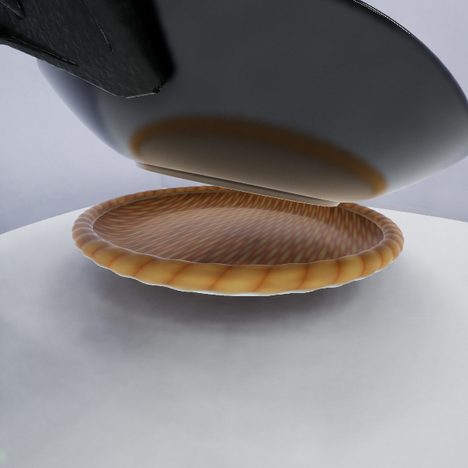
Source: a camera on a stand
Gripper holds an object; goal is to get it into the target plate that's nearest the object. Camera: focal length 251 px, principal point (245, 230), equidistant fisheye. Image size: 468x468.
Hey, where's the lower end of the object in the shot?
(237, 181)
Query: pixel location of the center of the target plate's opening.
(240, 203)
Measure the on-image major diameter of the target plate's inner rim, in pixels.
301
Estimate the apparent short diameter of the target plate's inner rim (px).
76
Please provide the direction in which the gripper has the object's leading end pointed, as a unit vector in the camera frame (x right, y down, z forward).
[-0.20, 0.95, 0.23]
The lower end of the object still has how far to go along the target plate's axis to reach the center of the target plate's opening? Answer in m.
0.0139 m
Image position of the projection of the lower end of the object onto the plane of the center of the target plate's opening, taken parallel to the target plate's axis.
(236, 207)
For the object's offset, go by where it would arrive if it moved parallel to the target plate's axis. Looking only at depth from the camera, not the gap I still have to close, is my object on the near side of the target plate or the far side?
It's on the near side.
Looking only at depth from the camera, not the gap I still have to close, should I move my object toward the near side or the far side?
Toward the far side.
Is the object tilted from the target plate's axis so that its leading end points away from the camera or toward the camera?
Toward
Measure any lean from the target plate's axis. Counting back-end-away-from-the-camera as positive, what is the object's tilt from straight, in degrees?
3 degrees
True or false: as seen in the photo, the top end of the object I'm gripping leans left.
False
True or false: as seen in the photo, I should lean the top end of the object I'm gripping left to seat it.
True
